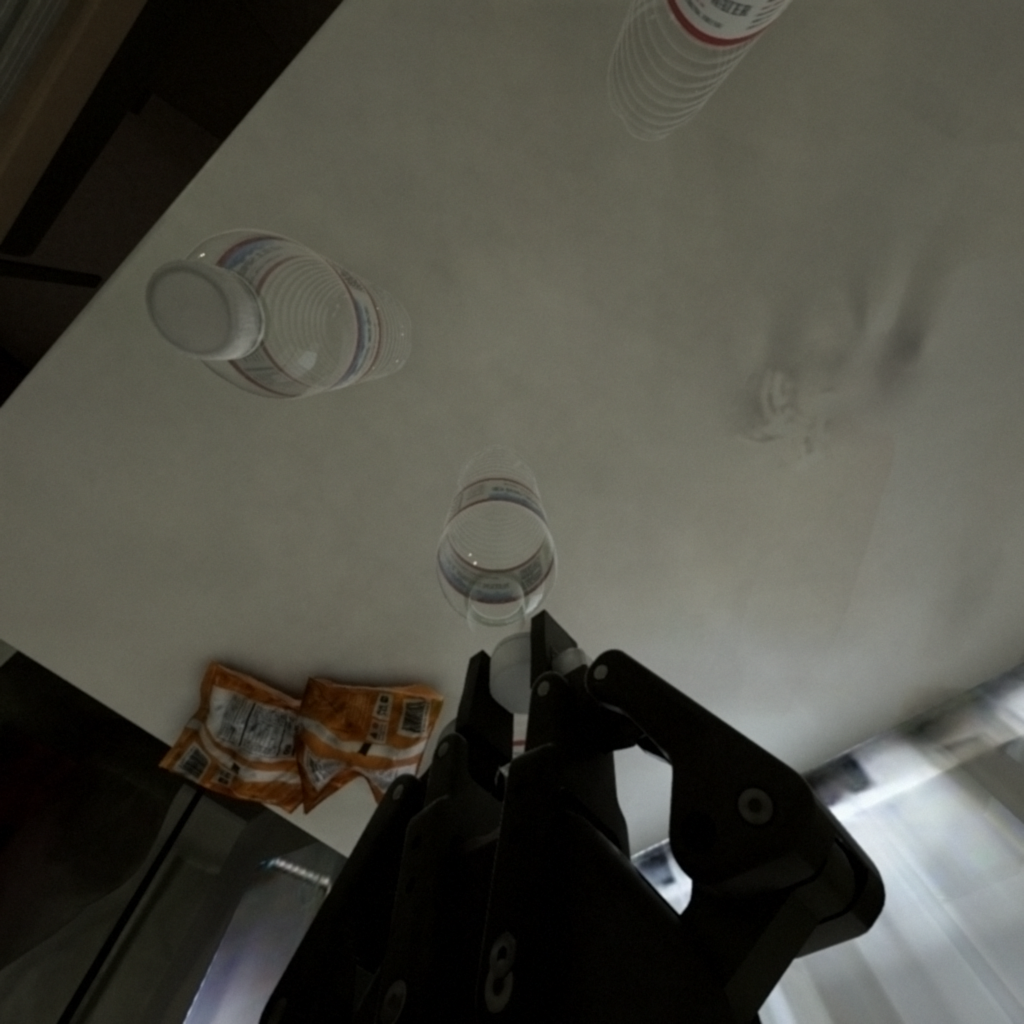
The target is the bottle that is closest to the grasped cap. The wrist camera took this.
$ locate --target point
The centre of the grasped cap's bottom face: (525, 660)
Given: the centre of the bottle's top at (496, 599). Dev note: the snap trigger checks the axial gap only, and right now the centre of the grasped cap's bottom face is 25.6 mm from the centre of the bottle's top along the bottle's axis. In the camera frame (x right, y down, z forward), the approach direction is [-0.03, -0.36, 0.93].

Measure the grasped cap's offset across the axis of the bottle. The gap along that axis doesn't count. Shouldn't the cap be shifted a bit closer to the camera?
Yes
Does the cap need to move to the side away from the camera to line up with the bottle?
No
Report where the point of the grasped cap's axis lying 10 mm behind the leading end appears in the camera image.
(526, 679)
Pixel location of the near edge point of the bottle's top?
(494, 570)
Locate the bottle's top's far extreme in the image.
(498, 627)
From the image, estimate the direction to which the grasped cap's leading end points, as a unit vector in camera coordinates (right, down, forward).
[0.01, -0.39, 0.92]
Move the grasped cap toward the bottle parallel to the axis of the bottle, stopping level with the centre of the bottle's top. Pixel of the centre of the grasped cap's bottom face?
(522, 621)
